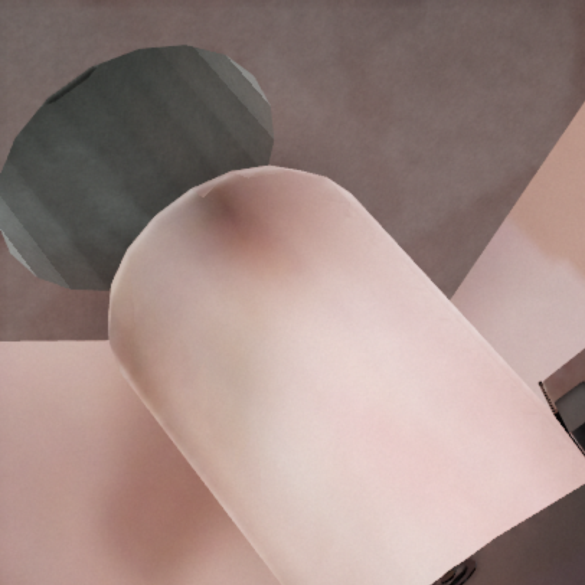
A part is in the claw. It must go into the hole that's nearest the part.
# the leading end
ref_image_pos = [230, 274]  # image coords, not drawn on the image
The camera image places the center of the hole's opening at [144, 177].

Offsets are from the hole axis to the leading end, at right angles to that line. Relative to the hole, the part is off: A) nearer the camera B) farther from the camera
B

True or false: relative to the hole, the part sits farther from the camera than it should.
True

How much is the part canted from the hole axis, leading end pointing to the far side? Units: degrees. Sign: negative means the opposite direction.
2.3

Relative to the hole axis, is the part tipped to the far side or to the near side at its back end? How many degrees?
2.3° to the near side

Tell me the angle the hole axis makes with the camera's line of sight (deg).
49.4

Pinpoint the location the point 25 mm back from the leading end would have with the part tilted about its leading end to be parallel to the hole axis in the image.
[334, 401]

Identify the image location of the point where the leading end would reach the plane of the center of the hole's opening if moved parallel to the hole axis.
[168, 198]

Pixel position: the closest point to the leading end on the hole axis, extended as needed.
[208, 255]
